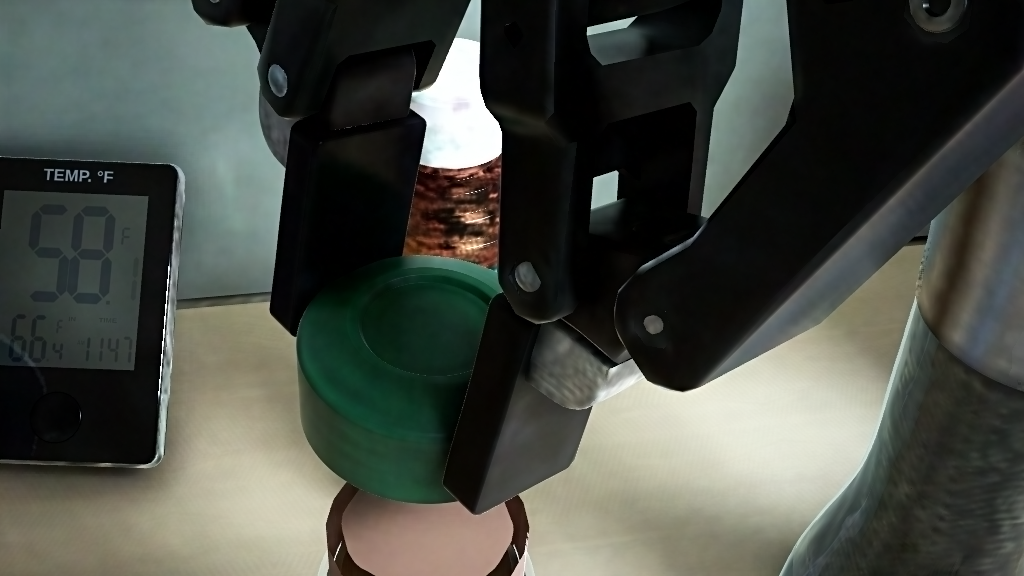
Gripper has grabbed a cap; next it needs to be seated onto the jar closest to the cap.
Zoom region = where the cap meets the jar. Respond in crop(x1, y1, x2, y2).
crop(230, 206, 600, 576)
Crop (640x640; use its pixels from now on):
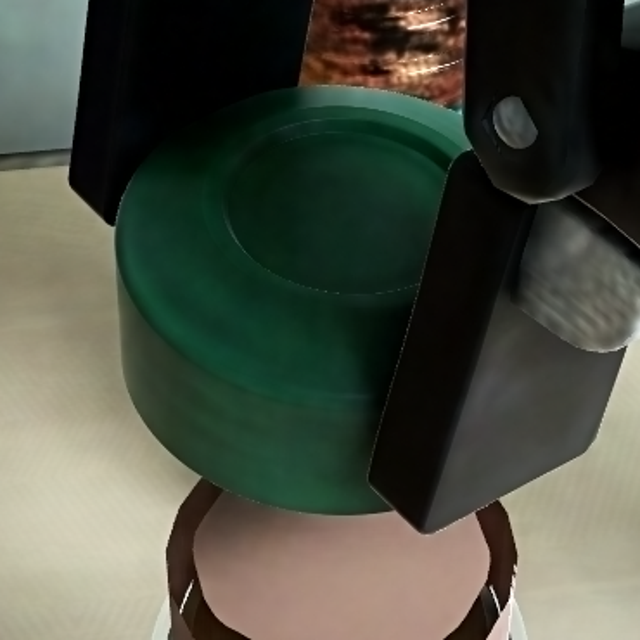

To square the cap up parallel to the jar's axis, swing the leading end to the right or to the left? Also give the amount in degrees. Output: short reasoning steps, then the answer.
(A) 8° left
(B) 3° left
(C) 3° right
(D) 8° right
Leading end at [334, 349]
10 mm back along its center line: [342, 275]
If it were straight, that would be at [335, 275]
The difference has a component of 6.9 px to the right
At about 10.87 px/mm, that's 6.9 / 10.87 = 0.6 mm
Its back end leans asin(0.6 / 10) = 3° that way, so its leading end points to the left
Final answer: C

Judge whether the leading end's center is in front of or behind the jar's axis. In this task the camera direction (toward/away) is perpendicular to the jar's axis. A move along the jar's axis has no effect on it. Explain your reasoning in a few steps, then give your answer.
Leading end at [334, 349], jar at [342, 546]
Gap along the axis ≈ 24.0 mm
Pushed straight on, it lands at [333, 508]
Its miss has a component of 38.4 px away from the viewer
Scale that way ≈ 7.86 px/mm
Offset = 38.4 / 7.86 = 4.9 mm
Final answer: Behind
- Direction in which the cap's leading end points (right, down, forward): [-0.12, 0.75, 0.65]
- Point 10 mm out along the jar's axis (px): [343, 483]
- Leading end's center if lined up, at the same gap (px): [344, 388]
